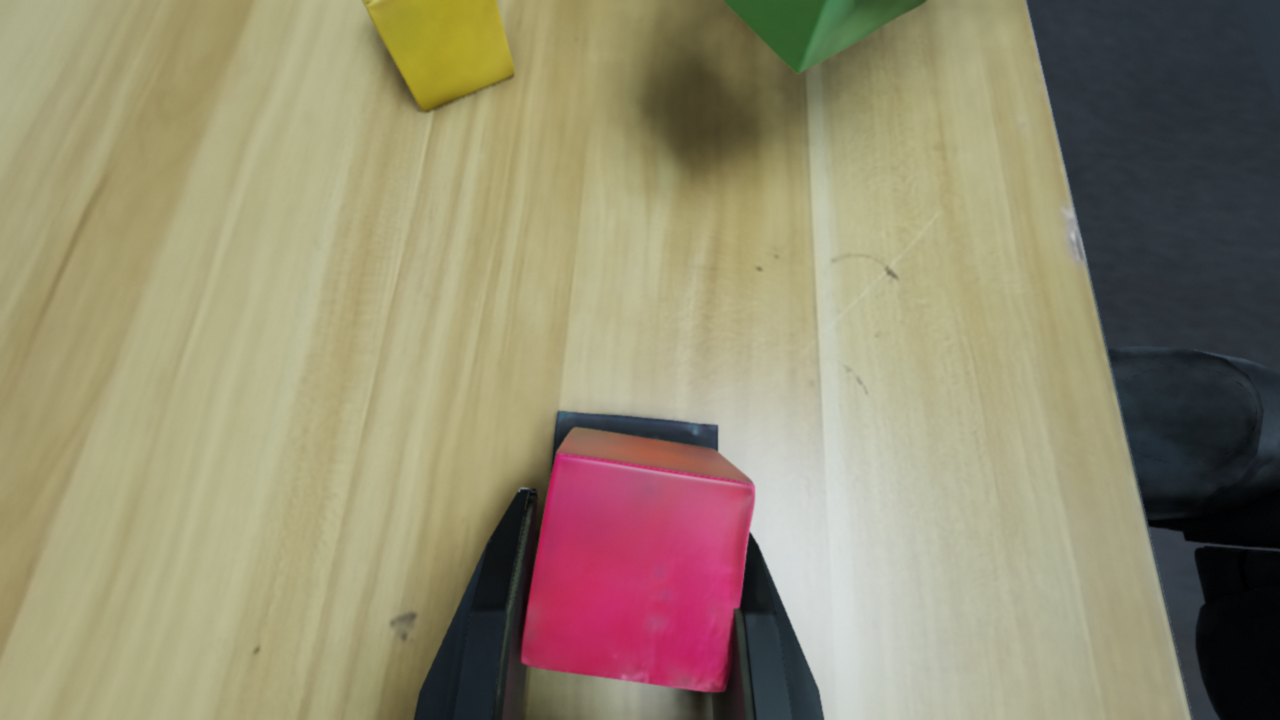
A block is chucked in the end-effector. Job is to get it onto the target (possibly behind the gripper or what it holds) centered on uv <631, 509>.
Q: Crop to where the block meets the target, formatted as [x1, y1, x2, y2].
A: [420, 250, 860, 690]
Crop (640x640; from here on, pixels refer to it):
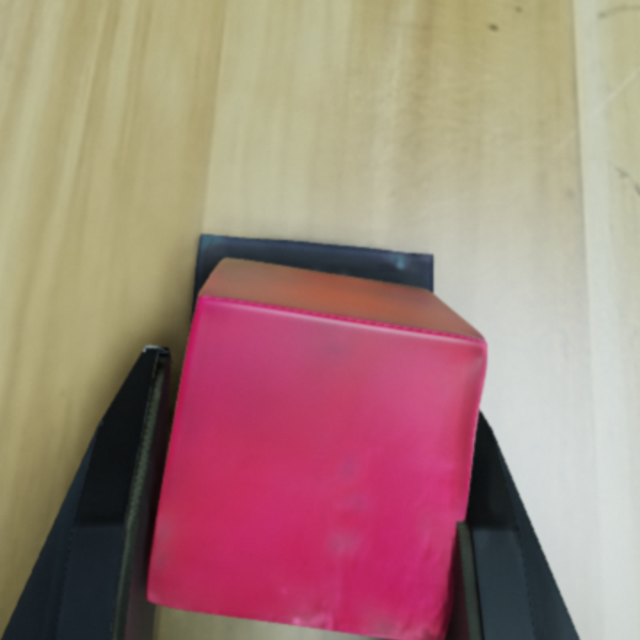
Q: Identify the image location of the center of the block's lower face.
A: (310, 378)
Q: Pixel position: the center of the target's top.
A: (308, 378)
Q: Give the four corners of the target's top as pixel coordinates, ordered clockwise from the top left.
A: (197, 232), (435, 246), (432, 541), (165, 525)
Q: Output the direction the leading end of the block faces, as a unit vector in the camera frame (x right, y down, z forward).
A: [-0.06, 0.04, 1.00]
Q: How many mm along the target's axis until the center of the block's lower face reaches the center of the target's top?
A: Can't tell exactly from nearly end-on: probably 1 to 16 mm. A look from the side would help.
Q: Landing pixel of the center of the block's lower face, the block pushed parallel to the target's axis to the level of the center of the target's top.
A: (310, 377)
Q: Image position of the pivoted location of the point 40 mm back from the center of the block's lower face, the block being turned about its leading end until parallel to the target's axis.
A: (312, 387)
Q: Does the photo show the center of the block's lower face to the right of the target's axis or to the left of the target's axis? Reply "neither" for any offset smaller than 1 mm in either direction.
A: neither
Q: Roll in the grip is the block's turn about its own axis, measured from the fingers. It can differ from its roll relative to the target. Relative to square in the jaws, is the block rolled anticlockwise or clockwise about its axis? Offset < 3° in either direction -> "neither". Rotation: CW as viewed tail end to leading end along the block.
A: clockwise
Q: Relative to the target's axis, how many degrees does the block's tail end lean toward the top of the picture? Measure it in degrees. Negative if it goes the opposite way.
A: -14.1
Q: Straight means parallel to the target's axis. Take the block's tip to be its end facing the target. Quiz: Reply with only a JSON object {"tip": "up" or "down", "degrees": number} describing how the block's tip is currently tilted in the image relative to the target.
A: {"tip": "up", "degrees": 14.1}
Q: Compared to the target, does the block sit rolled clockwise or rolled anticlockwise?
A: clockwise
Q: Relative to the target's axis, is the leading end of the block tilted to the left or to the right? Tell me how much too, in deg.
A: left, 2.4°
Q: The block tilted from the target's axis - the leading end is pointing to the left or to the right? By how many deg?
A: left, 2.4°
